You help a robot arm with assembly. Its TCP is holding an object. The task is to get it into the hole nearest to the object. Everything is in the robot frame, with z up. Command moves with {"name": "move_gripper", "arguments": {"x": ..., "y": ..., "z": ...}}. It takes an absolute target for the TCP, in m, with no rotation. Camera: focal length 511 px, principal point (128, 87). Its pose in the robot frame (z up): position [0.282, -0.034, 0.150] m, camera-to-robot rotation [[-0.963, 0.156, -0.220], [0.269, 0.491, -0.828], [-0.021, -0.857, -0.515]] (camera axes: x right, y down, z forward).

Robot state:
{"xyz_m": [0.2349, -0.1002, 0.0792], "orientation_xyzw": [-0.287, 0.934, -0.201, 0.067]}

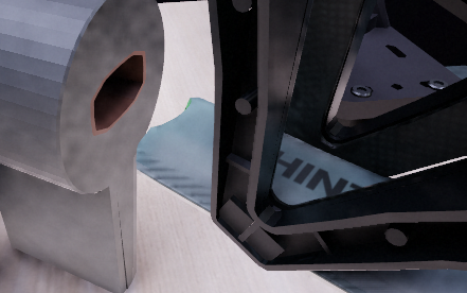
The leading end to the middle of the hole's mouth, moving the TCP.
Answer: {"name": "move_gripper", "arguments": {"x": 0.2401, "y": -0.1237, "z": 0.0777}}
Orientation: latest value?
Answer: [-0.287, 0.934, -0.201, 0.067]
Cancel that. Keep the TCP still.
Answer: {"name": "move_gripper", "arguments": {"x": 0.2349, "y": -0.1002, "z": 0.0792}}
